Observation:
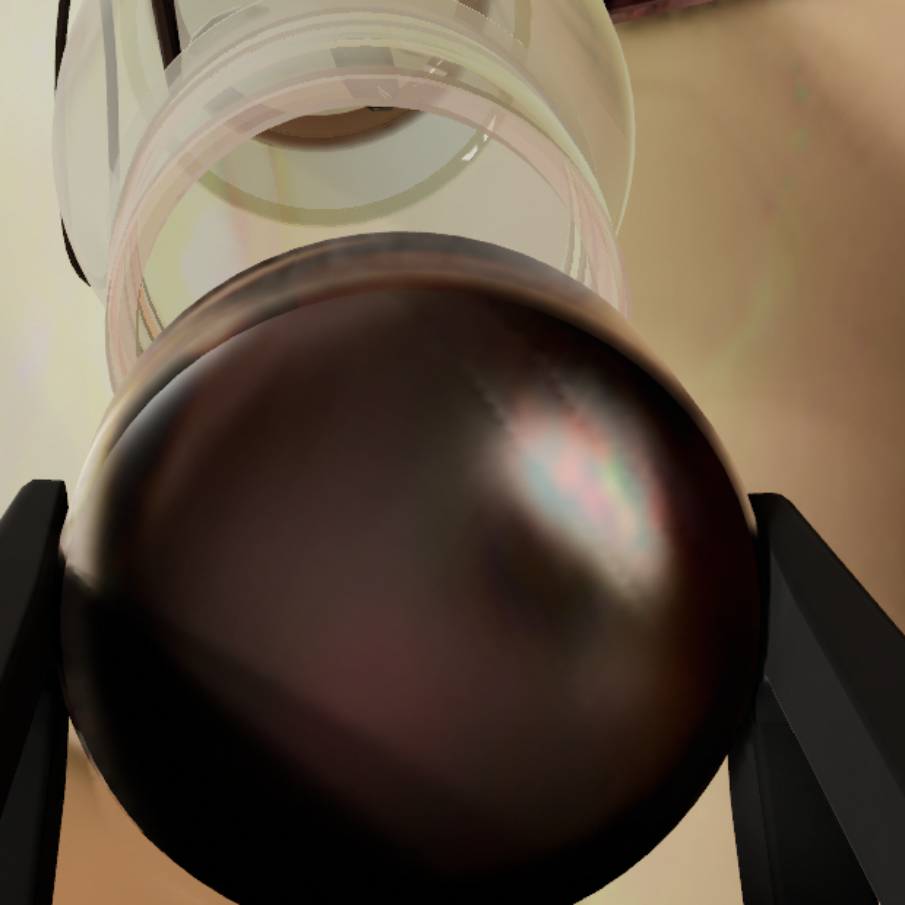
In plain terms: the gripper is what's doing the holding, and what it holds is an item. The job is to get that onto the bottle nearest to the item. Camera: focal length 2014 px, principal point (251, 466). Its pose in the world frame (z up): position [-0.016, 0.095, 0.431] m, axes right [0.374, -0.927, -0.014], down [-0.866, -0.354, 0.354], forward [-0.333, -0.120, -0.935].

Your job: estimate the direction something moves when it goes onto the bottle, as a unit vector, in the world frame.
[0.00, 0.00, -1.00]

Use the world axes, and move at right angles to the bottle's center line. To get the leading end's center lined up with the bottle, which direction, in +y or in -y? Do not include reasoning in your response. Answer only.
+y

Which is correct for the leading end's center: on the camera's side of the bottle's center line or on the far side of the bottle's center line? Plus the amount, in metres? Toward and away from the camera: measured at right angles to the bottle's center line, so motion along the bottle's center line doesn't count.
Far side, 0.0142 m

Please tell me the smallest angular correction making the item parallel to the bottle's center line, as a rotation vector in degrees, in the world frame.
[2, -4, 0]

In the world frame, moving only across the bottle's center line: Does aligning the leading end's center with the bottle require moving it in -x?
No

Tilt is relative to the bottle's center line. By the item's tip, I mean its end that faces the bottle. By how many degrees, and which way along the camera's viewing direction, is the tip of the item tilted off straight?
4° away from the camera

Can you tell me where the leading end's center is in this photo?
(396, 546)

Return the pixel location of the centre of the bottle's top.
(368, 339)

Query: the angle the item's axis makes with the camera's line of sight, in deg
19°

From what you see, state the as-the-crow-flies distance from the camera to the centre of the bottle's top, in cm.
17.7 cm

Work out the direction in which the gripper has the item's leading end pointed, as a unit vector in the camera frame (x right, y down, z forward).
[0.02, -0.28, 0.96]

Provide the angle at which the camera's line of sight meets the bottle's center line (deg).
17°

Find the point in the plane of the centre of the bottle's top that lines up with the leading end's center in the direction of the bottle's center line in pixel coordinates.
(388, 488)

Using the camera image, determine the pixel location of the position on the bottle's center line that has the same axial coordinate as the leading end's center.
(374, 388)
